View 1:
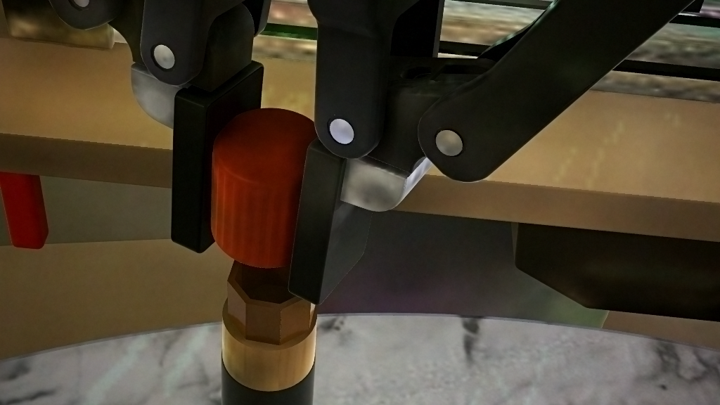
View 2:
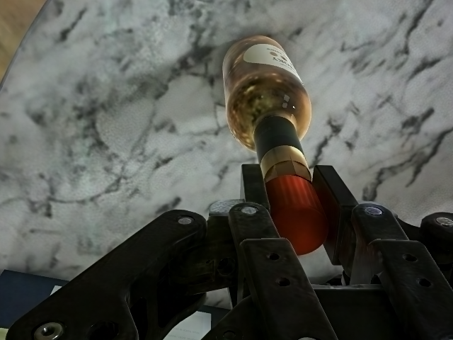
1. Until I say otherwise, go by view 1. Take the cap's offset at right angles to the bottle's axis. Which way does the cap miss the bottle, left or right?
left
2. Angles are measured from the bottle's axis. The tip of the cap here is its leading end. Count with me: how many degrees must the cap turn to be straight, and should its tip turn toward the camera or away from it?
2.6 degrees, toward the camera.
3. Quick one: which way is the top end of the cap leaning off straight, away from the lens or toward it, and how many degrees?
Toward the lens, 2.6°
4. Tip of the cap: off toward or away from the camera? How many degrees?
Away, 2.6°
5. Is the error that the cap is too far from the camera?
Yes
